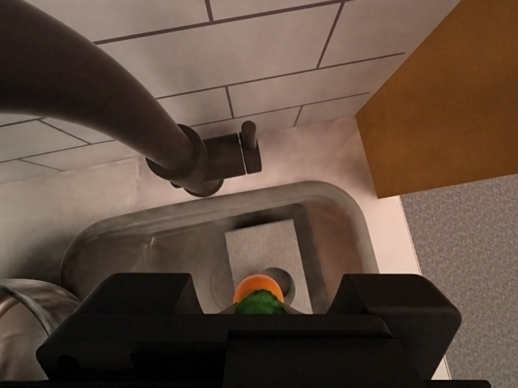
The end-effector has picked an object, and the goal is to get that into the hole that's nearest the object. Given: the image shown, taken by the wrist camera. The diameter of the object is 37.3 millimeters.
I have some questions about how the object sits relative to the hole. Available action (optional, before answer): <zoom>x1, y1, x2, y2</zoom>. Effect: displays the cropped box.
<zoom>180, 240, 310, 370</zoom>
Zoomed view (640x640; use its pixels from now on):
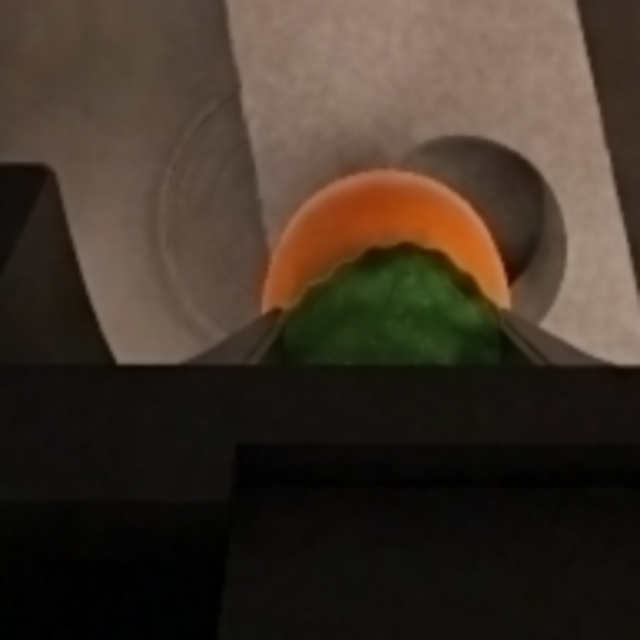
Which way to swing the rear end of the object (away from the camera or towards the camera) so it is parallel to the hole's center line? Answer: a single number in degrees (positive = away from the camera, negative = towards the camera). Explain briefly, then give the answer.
Leading end at (386, 287)
30 mm back along its center line: (385, 353)
If it were straight, that would be at (388, 366)
The difference has a component of 13.4 px towards the camera
At about 7.96 px/mm, that's 13.4 / 7.96 = 1.7 mm
Its rear end leans asin(1.7 / 30) = 3° that way, so its leading end points away from the camera
=> 3
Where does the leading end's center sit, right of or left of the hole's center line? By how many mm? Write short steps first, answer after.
Leading end at (386, 287), hole at (460, 246)
Gap along the axis ≈ 19.7 mm
Pushed straight in, it lands at (385, 249)
Its miss has a component of 74.8 px left
Scale that way ≈ 5.61 px/mm
Offset = 74.8 / 5.61 = 13.3 mm
=> Left, 13.3 mm
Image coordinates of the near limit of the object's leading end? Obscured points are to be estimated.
(370, 167)
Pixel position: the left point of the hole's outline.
(353, 262)
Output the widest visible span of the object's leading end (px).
245 px
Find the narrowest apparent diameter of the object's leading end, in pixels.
229 px
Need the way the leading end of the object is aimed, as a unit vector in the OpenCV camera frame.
[0.00, 0.18, 0.98]
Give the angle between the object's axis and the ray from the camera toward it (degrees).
15°
